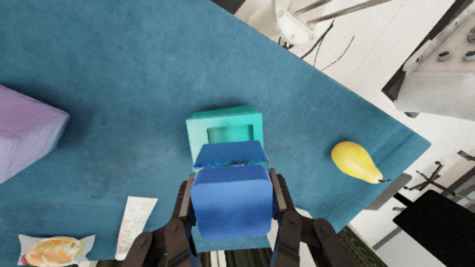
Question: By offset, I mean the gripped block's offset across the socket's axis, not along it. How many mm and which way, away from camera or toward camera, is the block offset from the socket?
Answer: 9.4 mm away from the camera.

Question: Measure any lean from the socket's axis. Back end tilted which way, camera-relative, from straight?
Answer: Away from the camera.
